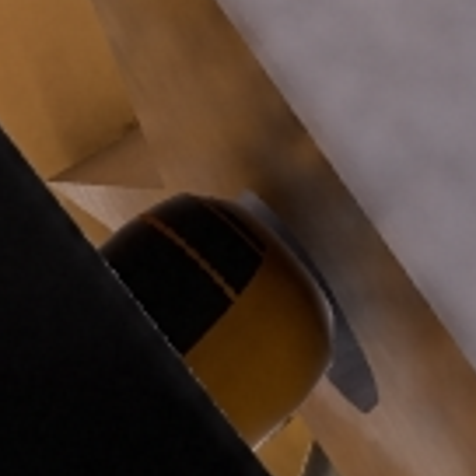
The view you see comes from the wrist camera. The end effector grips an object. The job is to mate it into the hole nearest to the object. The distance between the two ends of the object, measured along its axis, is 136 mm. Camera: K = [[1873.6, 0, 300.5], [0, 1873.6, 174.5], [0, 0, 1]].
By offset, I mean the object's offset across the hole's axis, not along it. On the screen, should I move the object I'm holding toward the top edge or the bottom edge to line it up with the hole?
bottom
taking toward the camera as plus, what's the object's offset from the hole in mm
+5.0 mm
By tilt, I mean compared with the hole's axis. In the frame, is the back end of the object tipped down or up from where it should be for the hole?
down
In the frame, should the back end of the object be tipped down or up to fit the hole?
up
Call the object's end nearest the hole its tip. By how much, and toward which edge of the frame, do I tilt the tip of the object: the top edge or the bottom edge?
10° toward the bottom edge
